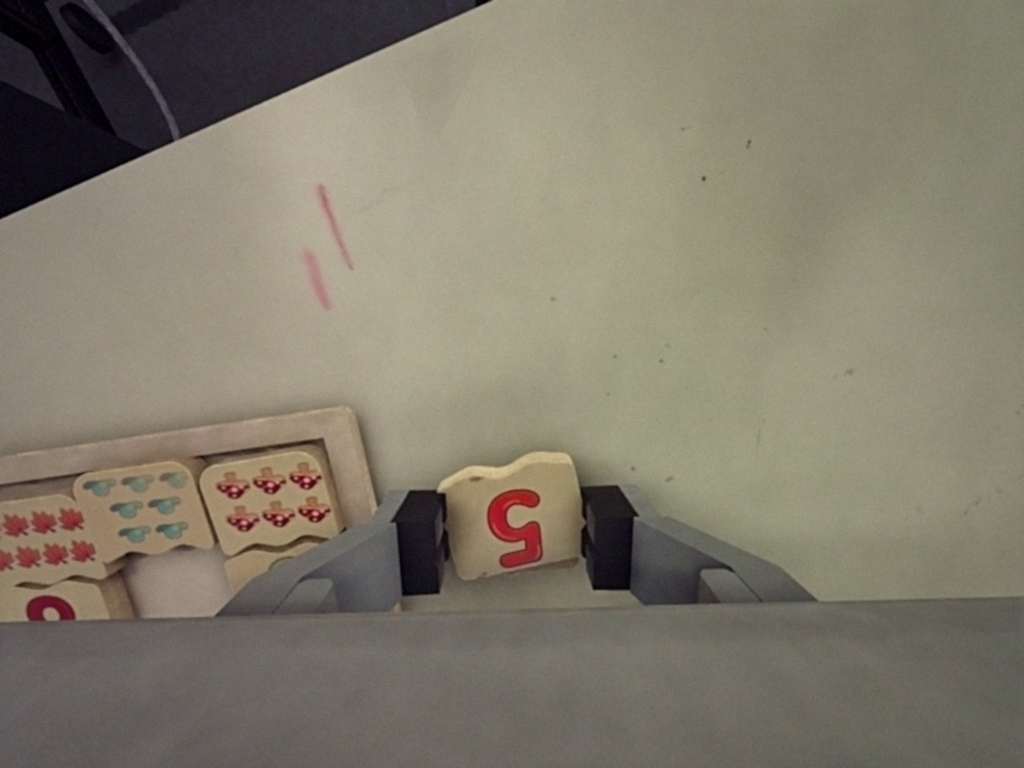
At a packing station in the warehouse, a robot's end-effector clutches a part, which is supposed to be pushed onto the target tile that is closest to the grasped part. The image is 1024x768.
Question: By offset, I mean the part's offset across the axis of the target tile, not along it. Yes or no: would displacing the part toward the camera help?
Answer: No

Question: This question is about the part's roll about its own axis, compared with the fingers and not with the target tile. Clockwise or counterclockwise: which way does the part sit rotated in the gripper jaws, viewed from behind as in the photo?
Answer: Counterclockwise

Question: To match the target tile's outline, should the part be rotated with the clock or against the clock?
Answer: with

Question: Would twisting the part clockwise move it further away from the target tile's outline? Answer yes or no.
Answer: No
